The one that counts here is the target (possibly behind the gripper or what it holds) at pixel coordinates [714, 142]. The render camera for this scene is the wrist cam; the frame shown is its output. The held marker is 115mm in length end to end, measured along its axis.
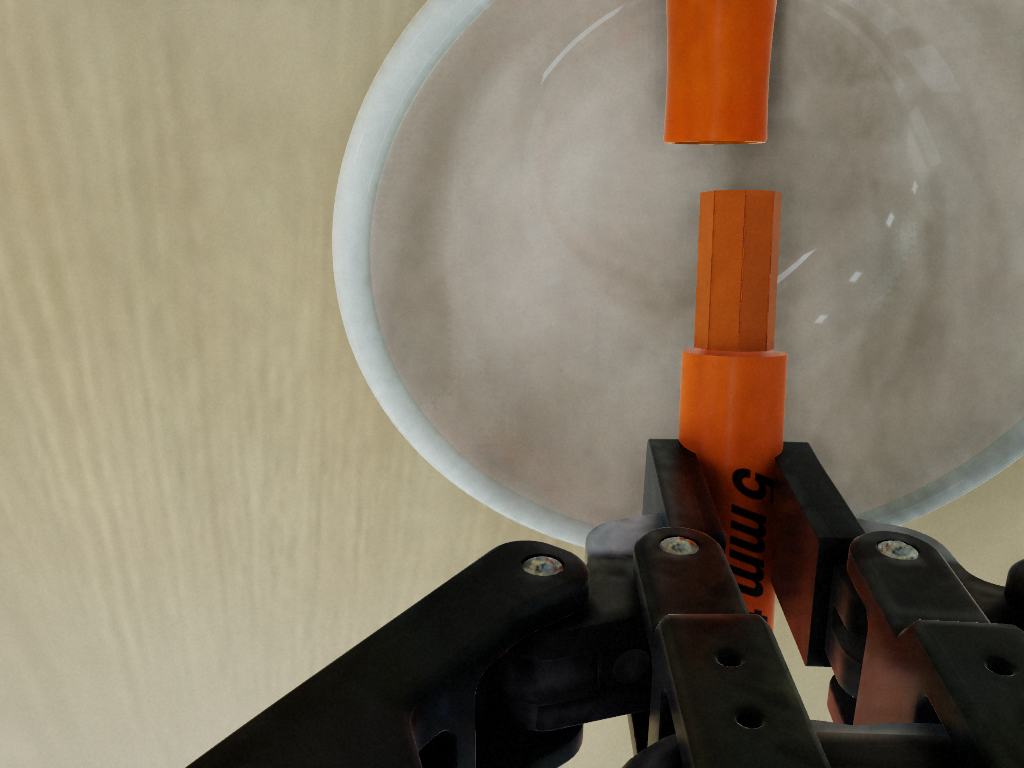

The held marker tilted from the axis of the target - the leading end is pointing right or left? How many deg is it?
0.4° left

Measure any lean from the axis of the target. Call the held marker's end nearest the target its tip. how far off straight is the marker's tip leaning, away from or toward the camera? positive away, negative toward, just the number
+5.1°

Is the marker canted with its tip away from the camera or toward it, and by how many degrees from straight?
Tip away from the camera, 5.1°

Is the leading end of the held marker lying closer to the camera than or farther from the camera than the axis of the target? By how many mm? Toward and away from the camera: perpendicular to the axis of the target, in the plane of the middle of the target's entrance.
Hard to tell from this view: probably between 22.0 mm closer and 2.0 mm closer. I'd look again from closer, or from another side.
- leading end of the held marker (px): (740, 192)
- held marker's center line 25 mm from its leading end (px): (734, 340)
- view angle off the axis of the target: 88.0°
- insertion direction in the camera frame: [0.00, -0.98, -0.21]
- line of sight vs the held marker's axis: 85.7°
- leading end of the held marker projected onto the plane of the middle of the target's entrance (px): (743, 141)
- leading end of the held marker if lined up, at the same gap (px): (712, 192)
